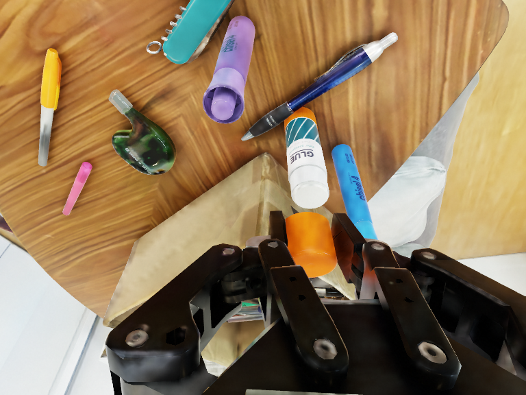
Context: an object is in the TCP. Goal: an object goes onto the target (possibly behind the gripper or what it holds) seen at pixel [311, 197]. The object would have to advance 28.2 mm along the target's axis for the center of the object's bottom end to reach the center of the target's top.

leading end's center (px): (305, 226)
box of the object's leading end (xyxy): [281, 211, 329, 240]
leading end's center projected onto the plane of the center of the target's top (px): (301, 193)
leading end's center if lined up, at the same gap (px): (315, 231)

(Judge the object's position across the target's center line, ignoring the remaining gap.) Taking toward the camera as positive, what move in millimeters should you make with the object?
-5 mm

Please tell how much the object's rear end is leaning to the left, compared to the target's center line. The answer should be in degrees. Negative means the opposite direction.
-1

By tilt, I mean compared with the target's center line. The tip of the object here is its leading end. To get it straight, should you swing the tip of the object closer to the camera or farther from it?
farther

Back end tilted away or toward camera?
away
